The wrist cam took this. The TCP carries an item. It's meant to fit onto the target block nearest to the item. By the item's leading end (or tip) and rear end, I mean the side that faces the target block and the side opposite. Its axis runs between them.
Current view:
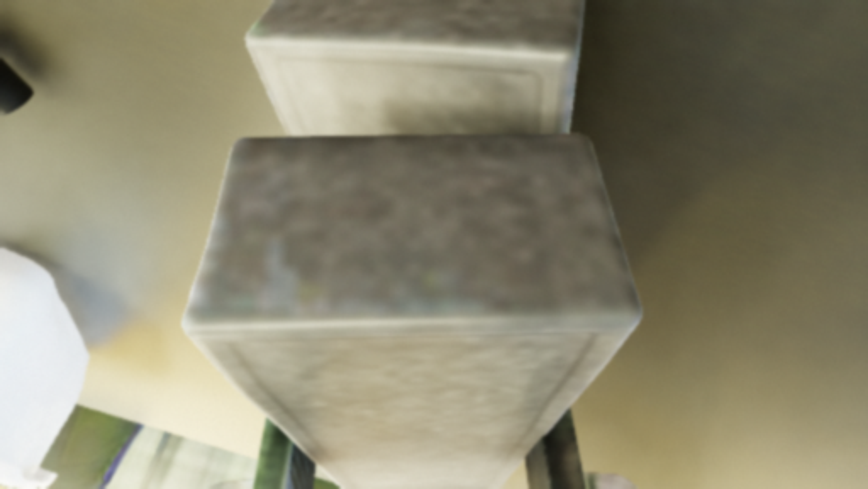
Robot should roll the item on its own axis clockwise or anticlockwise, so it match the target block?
anticlockwise
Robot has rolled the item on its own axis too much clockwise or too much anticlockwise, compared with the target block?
clockwise
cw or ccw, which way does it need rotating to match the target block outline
ccw
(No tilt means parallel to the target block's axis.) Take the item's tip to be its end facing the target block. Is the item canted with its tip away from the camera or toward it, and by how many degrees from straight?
Tip away from the camera, 2°
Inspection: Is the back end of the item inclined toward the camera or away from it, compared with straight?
The back end is inclined 2° toward the camera.
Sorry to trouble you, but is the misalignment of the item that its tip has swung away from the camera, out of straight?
Yes
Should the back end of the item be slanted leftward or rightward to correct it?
It should be slanted leftward.
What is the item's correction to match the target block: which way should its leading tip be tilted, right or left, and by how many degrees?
Right, 15 degrees
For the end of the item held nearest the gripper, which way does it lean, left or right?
right
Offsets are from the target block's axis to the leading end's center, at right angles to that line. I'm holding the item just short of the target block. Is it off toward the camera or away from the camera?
It's off away from the camera.
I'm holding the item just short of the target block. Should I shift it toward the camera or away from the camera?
I should shift it toward the camera.
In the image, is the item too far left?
Yes
